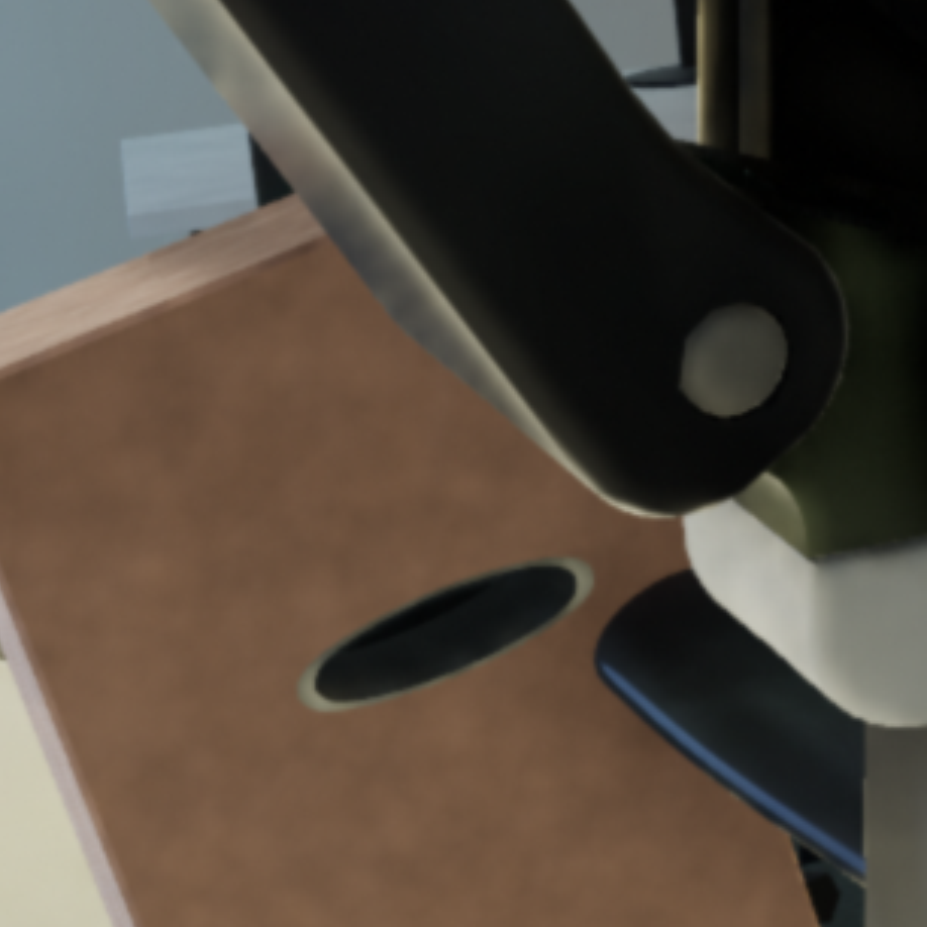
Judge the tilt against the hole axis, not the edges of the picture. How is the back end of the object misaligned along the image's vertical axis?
Tilted down
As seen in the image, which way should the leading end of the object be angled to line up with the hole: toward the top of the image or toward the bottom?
bottom
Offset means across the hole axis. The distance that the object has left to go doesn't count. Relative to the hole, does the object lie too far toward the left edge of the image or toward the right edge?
It lies too far toward the right edge.
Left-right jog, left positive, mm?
11.9 mm
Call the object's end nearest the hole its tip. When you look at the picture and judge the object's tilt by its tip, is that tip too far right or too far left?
The tip is too far left.
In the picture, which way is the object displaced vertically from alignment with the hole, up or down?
Up
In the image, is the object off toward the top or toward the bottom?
Top
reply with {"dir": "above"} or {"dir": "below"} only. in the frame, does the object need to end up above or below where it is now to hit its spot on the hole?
{"dir": "below"}
